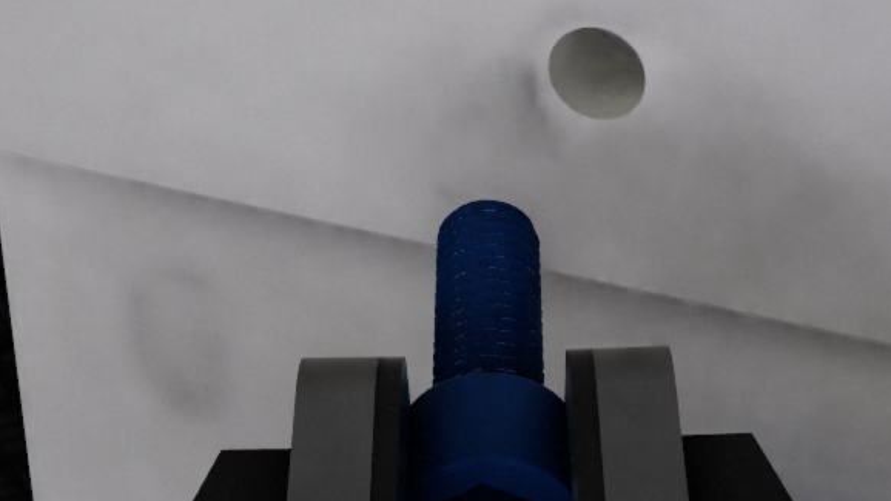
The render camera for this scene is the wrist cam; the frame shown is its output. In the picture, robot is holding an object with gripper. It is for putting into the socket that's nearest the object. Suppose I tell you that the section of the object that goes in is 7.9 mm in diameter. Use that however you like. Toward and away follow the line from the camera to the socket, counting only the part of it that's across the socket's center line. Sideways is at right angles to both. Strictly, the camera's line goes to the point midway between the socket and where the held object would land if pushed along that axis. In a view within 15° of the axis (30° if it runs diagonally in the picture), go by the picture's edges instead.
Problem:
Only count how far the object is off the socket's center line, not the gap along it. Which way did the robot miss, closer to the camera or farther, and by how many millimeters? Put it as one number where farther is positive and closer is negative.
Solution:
+1.3 mm

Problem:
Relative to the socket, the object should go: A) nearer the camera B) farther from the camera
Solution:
A

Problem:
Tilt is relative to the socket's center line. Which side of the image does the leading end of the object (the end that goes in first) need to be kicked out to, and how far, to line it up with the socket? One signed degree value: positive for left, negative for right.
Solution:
-24°

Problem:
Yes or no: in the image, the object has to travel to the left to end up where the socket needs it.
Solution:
Yes
